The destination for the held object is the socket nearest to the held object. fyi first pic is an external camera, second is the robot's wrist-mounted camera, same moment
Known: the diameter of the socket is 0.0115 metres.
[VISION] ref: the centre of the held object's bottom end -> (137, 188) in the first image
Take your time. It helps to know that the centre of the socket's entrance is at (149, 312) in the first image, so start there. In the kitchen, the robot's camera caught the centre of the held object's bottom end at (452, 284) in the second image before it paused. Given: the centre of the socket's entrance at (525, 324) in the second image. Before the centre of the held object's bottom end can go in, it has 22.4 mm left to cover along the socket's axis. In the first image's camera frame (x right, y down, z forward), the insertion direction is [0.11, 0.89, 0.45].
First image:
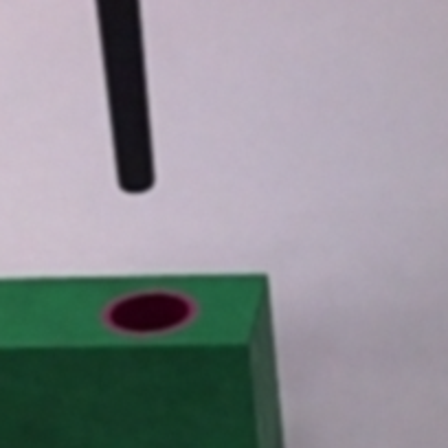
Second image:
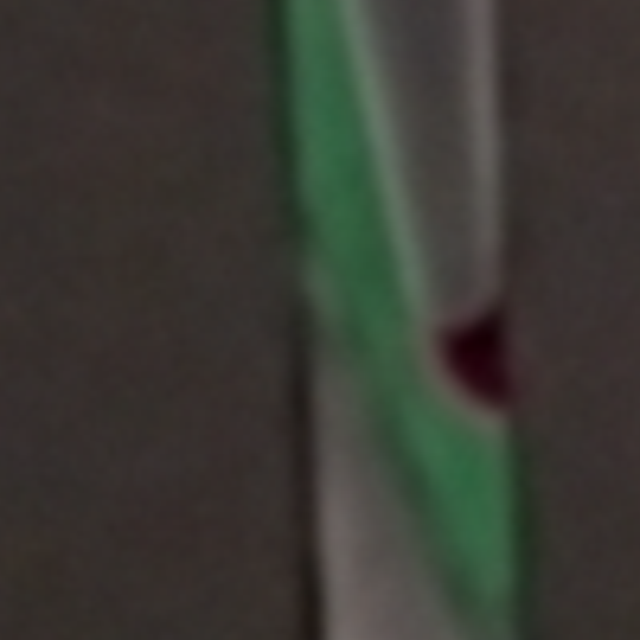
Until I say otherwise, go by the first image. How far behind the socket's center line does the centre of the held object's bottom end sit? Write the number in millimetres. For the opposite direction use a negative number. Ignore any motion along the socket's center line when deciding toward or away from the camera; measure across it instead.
-5.3

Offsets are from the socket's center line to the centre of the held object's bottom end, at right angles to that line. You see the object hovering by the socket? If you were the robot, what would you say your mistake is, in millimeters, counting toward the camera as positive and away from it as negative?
+5.3 mm

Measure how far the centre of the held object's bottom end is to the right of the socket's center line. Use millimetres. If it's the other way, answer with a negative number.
0.0

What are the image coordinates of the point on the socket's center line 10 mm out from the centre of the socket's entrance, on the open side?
(143, 250)

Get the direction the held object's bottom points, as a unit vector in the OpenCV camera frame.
[0.11, 0.88, 0.46]

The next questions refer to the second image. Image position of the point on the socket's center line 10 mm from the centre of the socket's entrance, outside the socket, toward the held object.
(524, 285)

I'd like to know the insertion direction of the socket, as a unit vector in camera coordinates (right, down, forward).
[-0.02, 0.44, 0.90]

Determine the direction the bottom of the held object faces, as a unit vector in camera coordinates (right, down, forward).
[-0.02, 0.43, 0.90]

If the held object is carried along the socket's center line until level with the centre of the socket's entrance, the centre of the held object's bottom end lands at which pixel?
(458, 371)

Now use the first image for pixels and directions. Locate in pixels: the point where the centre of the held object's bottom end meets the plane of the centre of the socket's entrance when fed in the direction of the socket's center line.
(151, 329)
